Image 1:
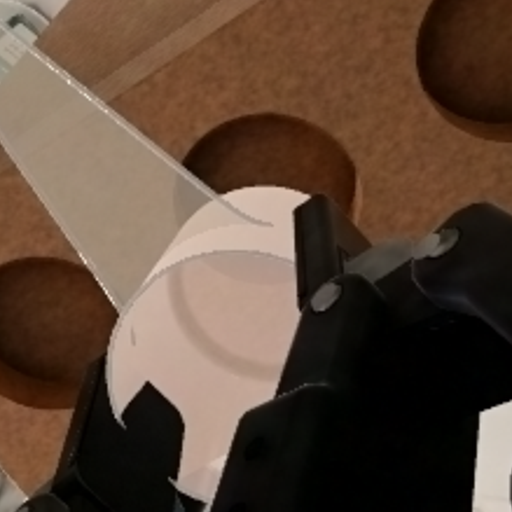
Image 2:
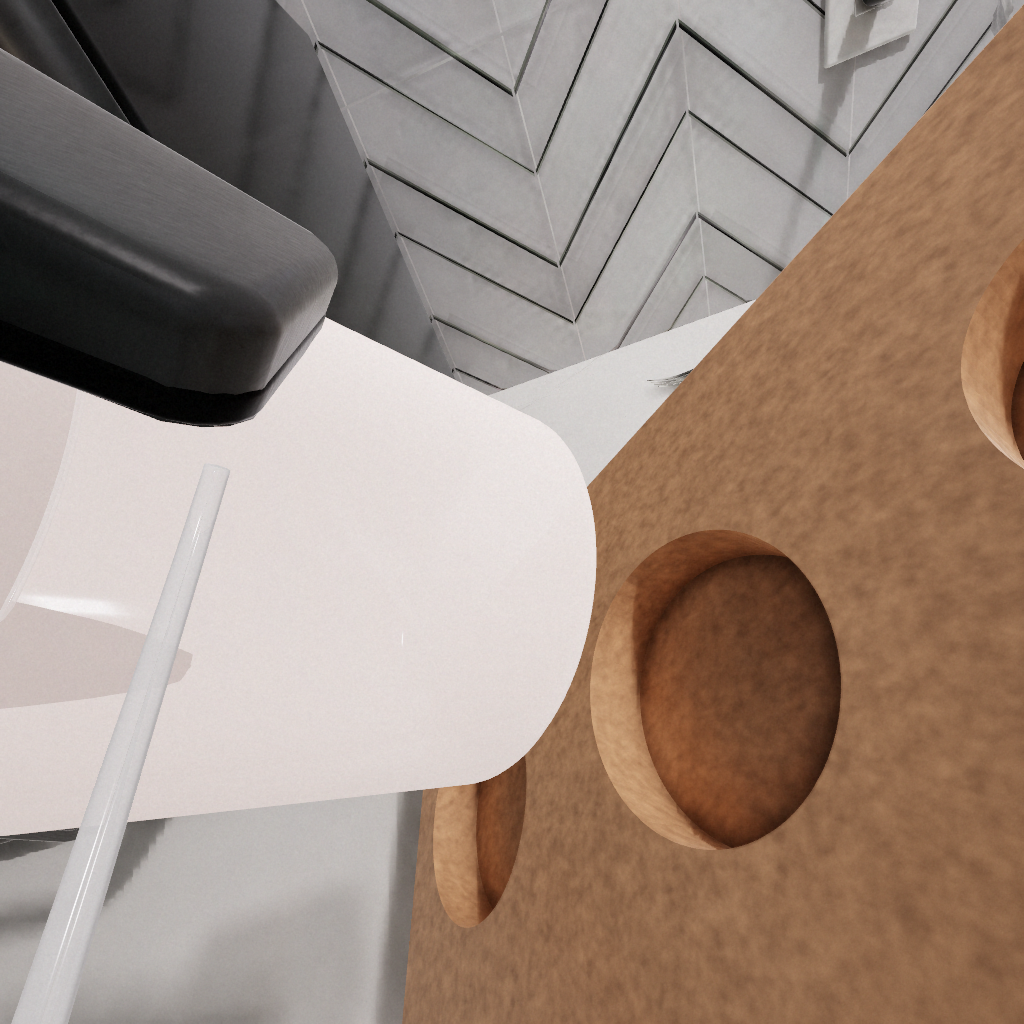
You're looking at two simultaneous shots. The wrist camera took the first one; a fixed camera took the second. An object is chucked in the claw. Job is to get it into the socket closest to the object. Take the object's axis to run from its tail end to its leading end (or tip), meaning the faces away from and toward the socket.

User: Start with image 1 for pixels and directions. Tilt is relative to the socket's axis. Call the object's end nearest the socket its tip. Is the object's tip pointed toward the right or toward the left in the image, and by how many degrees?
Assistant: Toward the right, 6°

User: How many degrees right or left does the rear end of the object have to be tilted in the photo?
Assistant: 6° right.

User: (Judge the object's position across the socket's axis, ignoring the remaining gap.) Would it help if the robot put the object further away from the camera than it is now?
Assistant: No

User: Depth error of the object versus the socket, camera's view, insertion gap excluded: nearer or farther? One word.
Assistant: farther

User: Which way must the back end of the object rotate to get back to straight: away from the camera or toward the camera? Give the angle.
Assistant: Away from the camera, 8°

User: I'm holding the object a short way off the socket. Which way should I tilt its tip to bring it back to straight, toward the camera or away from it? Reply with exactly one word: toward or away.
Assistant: toward
